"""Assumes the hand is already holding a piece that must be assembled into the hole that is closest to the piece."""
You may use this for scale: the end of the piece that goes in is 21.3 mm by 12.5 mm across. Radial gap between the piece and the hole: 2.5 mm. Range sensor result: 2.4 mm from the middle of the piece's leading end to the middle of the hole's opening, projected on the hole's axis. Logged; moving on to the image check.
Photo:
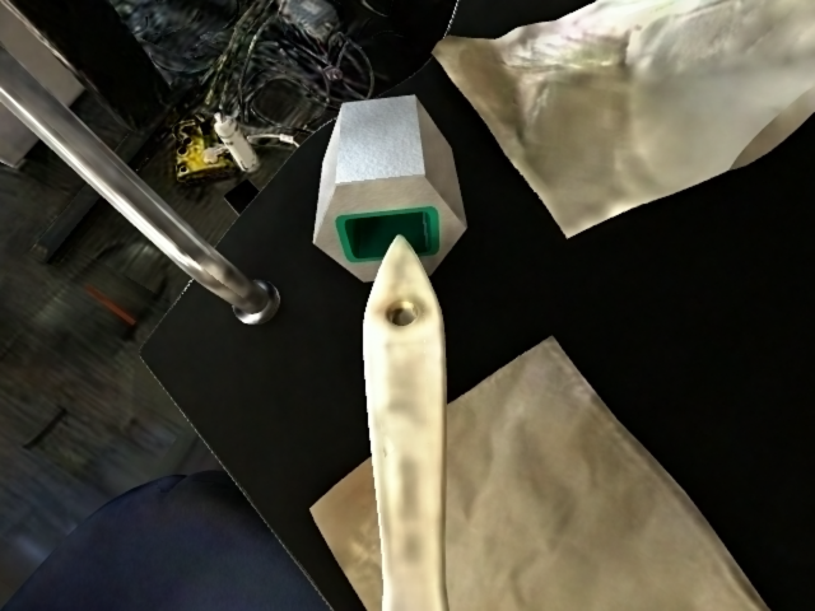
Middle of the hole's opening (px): [389, 236]
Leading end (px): [401, 246]
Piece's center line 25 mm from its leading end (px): [404, 312]
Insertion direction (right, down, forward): [-0.05, -0.81, 0.59]
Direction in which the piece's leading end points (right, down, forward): [-0.05, -0.82, 0.57]
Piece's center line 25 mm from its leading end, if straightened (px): [404, 310]
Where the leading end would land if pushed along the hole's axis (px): [400, 241]

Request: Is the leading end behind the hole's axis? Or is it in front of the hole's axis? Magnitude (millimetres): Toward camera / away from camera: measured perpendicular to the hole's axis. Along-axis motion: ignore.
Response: 2 mm behind

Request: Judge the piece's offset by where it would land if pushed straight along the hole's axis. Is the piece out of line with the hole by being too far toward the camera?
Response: No

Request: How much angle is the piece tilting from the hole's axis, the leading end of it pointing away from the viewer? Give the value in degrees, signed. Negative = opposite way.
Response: -1

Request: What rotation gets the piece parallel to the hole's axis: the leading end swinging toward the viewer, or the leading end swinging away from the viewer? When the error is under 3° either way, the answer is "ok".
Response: ok

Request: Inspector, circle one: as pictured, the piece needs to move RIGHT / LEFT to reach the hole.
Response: Left

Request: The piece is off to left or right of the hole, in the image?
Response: Right

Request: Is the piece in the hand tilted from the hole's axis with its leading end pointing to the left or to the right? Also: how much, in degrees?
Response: 0°
